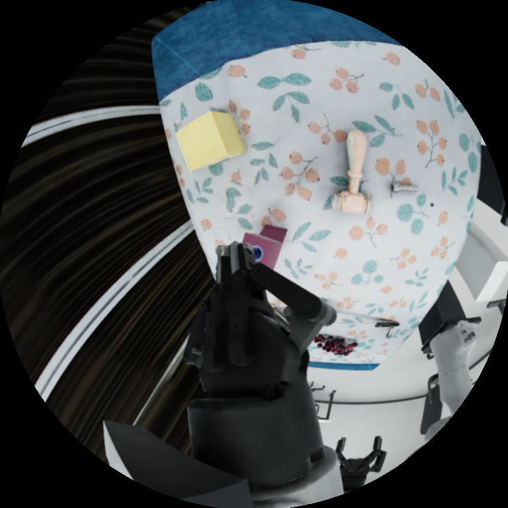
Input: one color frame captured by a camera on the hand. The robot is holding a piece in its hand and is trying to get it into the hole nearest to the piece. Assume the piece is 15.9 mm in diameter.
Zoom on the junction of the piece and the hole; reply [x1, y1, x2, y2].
[210, 200, 310, 300]
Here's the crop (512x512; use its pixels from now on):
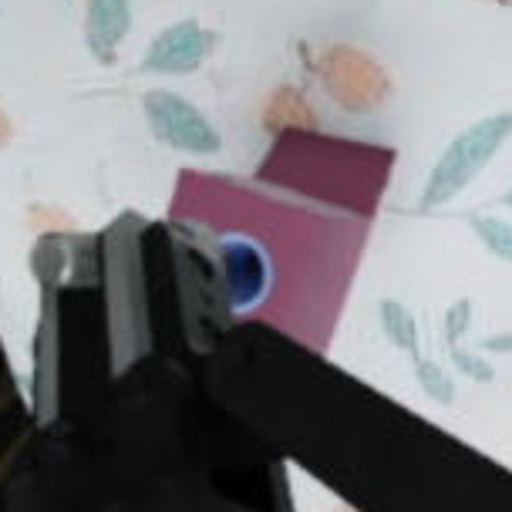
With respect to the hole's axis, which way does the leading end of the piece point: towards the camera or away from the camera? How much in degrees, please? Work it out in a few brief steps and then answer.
If it were straight, the piece would be seen about 25° from end-on
It's seen about 30° from end-on
Its tail end leans 30 - 25 = 5° away from the camera, so its leading end points towards the camera
=> 5 degrees towards
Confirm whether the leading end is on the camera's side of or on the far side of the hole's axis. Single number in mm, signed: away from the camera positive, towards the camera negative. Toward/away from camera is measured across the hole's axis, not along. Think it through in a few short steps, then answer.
Leading end at (193, 256), hole at (233, 273)
Gap along the axis ≈ 42.7 mm
Pushed straight in, it lands at (263, 251)
Its miss has a component of 32.1 px towards the camera
Scale that way ≈ 3.53 px/mm
Offset = 32.1 / 3.53 = 9.1 mm
=> -9.1
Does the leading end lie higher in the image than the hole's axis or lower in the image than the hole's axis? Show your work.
Leading end at (193, 256), hole at (233, 273)
Gap along the axis ≈ 42.7 mm
Pushed straight in, it lands at (263, 251)
Its miss has a component of 19.0 px up in the image
Scale that way ≈ 3.8 px/mm
Offset = 19.0 / 3.8 = 5.0 mm
=> Higher
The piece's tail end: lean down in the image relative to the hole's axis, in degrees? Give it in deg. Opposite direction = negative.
-1
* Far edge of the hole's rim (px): (203, 276)
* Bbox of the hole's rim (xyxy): [203, 240, 264, 306]
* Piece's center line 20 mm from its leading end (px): (142, 257)
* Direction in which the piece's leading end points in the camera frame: [0.48, -0.03, 0.88]
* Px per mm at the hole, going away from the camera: 3.5
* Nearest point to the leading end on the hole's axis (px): (159, 282)
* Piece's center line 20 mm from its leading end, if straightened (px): (150, 259)
